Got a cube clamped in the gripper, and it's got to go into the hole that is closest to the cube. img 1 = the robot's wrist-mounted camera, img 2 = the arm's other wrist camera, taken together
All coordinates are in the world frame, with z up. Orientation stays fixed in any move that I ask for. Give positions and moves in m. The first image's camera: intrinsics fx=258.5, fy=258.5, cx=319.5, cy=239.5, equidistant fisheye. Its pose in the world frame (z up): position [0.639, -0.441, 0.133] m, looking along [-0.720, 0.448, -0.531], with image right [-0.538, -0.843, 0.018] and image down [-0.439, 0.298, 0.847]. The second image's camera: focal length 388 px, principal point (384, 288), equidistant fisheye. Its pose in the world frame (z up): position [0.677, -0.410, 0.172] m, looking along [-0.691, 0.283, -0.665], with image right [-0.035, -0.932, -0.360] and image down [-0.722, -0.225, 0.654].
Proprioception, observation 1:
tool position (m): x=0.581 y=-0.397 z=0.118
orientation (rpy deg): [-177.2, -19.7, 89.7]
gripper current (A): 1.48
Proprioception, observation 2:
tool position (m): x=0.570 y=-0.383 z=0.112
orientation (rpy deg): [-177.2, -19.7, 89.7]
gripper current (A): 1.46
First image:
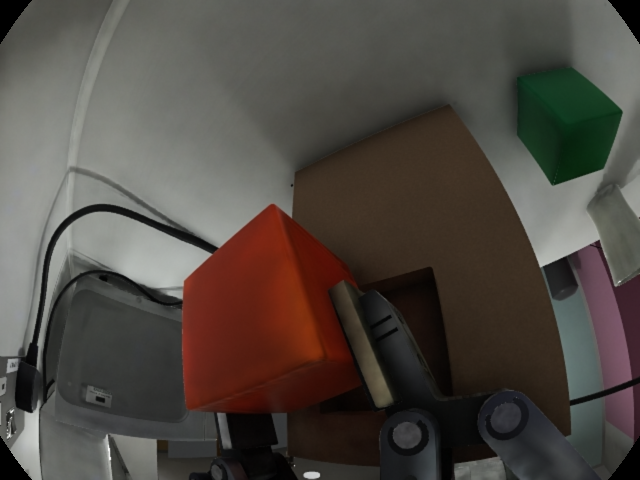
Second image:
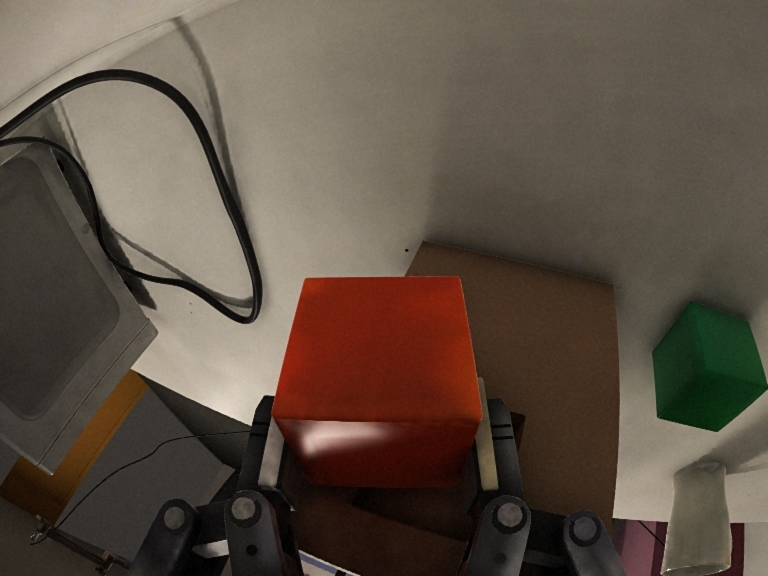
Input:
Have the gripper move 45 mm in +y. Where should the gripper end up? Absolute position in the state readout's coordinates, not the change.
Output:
x=0.570 y=-0.338 z=0.112
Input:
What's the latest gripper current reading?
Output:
1.46 A
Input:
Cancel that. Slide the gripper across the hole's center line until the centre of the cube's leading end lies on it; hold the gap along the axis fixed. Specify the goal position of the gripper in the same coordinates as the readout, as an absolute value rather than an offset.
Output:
x=0.570 y=-0.407 z=0.117
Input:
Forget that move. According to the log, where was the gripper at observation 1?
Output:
x=0.581 y=-0.397 z=0.118
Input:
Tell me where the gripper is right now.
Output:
x=0.570 y=-0.383 z=0.112
